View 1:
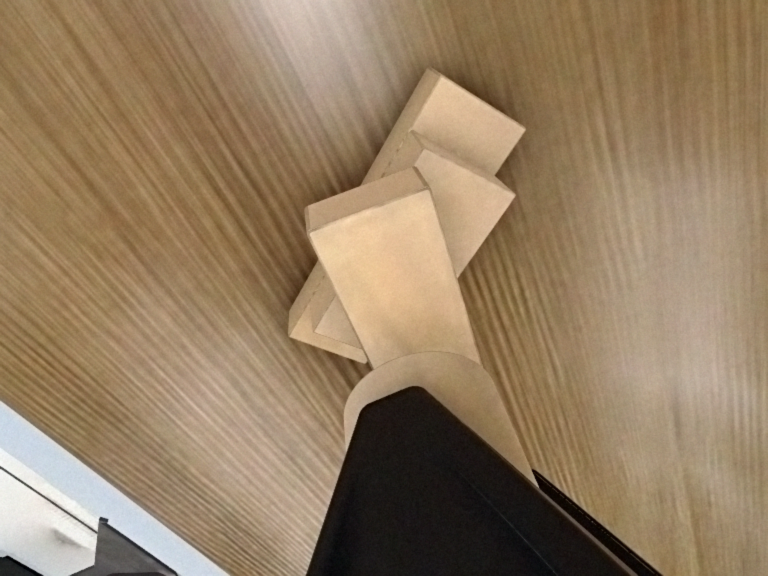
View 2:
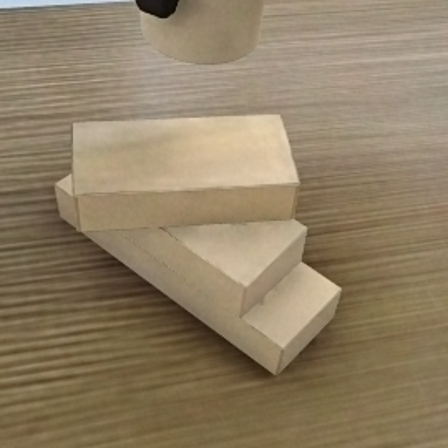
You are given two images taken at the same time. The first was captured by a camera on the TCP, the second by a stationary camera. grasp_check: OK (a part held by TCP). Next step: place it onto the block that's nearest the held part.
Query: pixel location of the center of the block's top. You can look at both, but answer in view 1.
(406, 310)

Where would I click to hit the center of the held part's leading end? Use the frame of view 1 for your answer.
(420, 408)

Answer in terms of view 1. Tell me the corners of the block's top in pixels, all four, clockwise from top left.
(306, 230), (432, 184), (484, 373), (386, 407)

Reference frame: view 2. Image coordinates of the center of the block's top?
(184, 151)

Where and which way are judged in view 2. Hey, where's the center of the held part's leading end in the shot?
(200, 30)

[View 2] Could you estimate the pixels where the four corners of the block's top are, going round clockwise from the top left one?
(70, 119), (282, 113), (302, 185), (72, 195)

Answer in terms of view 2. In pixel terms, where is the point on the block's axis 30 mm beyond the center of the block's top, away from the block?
(187, 59)

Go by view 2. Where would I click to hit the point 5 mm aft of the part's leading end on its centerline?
(201, 11)

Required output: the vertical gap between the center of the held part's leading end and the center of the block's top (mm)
35.5 mm

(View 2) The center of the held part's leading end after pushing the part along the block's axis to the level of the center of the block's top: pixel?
(196, 142)

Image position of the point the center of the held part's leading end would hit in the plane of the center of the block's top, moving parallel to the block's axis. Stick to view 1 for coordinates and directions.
(389, 305)

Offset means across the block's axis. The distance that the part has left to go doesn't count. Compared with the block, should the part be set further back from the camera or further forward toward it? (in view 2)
Further forward

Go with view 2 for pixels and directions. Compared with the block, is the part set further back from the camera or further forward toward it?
Further back

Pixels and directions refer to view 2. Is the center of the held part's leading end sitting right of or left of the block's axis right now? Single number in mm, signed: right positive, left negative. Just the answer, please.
3.0

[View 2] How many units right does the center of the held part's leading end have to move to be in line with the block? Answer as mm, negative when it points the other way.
-3.0

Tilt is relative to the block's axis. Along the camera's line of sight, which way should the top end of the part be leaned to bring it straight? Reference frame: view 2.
Toward the camera

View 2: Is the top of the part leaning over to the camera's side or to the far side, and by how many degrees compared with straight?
To the far side, 2 degrees.

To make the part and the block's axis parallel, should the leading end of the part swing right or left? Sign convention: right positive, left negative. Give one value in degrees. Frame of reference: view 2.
0

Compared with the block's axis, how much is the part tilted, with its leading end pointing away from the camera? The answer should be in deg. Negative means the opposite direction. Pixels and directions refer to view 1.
0
